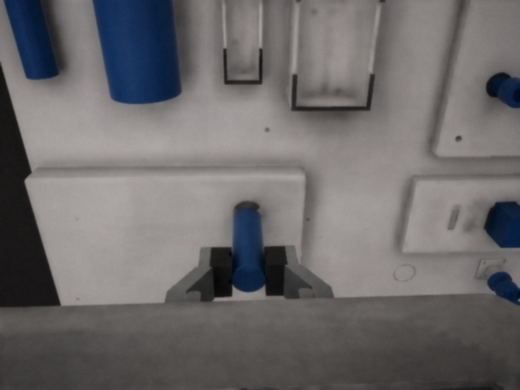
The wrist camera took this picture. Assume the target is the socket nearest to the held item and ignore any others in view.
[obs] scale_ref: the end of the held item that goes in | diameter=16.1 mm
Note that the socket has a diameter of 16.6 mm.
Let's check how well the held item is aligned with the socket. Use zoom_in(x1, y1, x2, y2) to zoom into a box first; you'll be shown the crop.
zoom_in(170, 180, 280, 290)
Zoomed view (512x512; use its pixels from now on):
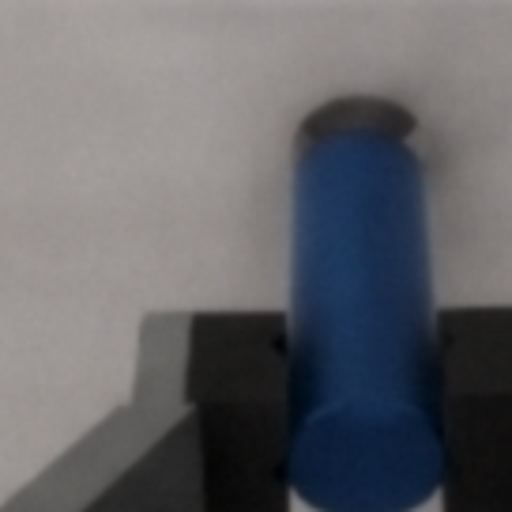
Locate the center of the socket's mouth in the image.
(359, 156)
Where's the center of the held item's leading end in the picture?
(358, 183)
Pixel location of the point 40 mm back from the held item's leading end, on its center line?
(366, 402)
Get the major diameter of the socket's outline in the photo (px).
137 px
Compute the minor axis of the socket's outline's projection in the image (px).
117 px
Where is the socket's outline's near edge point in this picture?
(358, 96)
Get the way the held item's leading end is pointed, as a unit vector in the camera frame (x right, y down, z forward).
[-0.05, -0.50, 0.86]
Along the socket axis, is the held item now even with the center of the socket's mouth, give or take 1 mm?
no
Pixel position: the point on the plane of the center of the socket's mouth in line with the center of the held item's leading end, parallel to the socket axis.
(357, 155)
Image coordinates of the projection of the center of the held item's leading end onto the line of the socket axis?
(360, 184)
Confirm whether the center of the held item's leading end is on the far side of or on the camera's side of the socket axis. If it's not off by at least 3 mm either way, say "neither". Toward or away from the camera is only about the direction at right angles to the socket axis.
neither
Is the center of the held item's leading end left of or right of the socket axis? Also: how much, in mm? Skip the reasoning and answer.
0 mm
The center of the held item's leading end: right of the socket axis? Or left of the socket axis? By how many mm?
0 mm
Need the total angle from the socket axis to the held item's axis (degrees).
1°
